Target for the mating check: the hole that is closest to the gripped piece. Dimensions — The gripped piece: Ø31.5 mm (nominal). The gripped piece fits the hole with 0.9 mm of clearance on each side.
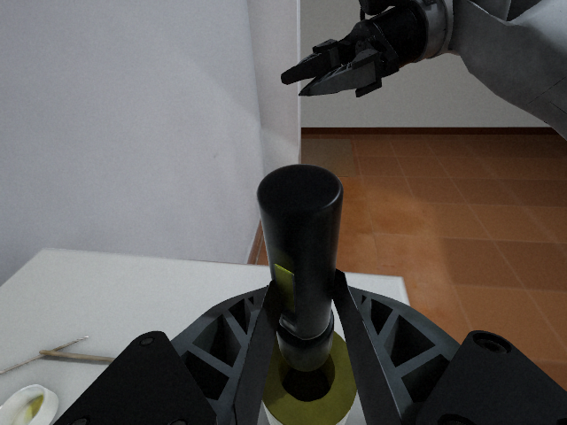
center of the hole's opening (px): x=306, y=367
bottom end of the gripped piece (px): x=304, y=343
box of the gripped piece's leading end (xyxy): [280, 319, 330, 372]
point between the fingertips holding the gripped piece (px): x=302, y=277
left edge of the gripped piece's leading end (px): x=280, y=342
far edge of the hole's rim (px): x=306, y=339
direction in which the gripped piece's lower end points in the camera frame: [0.07, 0.73, 0.67]
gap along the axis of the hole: 5.9 mm
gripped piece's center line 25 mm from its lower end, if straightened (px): x=305, y=323
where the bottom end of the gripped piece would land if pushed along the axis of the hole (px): x=304, y=348

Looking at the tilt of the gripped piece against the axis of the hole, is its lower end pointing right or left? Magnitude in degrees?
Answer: 0.9° right

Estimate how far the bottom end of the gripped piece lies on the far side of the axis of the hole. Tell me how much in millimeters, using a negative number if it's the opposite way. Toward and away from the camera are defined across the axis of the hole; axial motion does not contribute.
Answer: 11.2

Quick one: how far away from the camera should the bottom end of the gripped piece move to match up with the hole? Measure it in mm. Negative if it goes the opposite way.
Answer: -11.2

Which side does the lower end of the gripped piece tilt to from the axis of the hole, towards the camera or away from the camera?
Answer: away

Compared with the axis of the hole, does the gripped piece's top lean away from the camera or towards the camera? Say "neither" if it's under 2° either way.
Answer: towards
